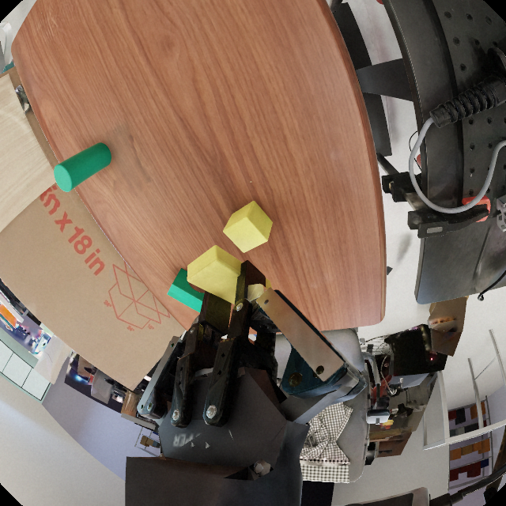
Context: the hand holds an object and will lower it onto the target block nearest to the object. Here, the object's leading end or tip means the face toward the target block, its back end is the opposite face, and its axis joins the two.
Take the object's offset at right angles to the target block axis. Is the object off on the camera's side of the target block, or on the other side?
the other side

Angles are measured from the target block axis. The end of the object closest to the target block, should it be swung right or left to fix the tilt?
It should be swung right.

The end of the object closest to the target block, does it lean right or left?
It leans left.

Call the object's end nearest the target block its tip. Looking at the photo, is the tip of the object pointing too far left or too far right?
It's pointing too far left.
